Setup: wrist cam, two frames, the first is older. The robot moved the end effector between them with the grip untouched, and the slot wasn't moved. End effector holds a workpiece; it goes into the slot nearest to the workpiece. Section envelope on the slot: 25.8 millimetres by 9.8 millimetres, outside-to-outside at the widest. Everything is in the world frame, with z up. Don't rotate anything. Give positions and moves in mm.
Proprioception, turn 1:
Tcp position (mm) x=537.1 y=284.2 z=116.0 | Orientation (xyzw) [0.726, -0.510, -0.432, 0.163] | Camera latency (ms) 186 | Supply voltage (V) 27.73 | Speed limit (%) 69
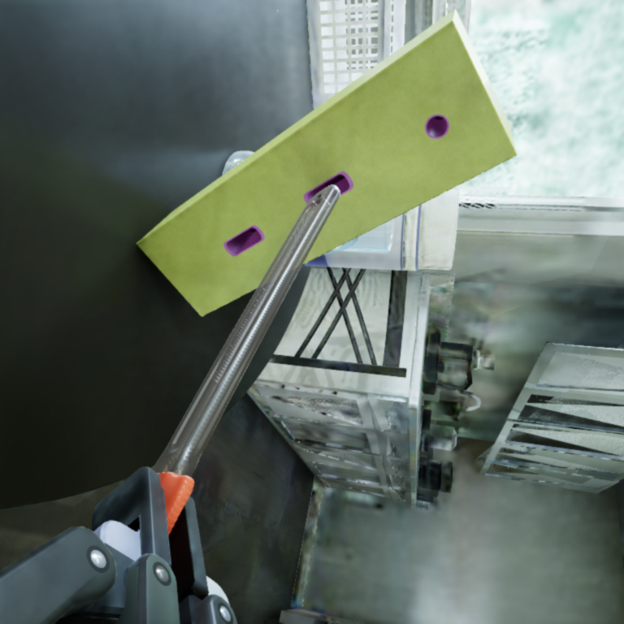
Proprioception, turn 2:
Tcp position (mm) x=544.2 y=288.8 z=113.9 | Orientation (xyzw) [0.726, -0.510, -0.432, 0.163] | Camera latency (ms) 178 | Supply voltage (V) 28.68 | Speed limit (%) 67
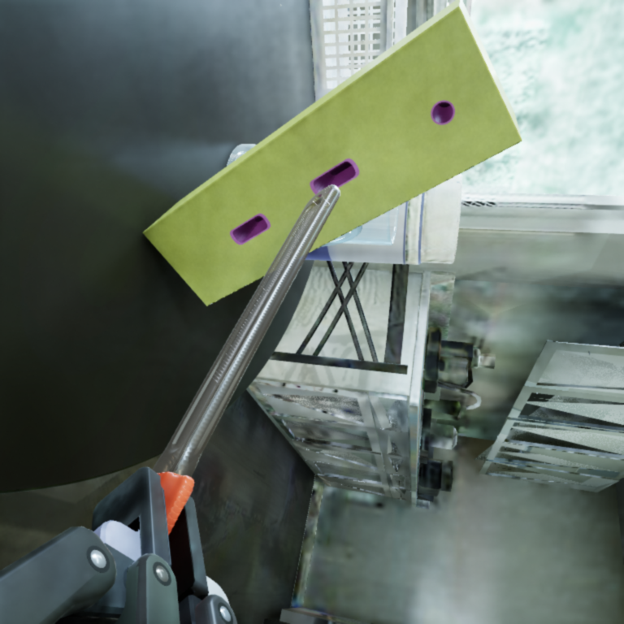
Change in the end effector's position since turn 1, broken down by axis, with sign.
x=7.1 y=4.6 z=-2.1
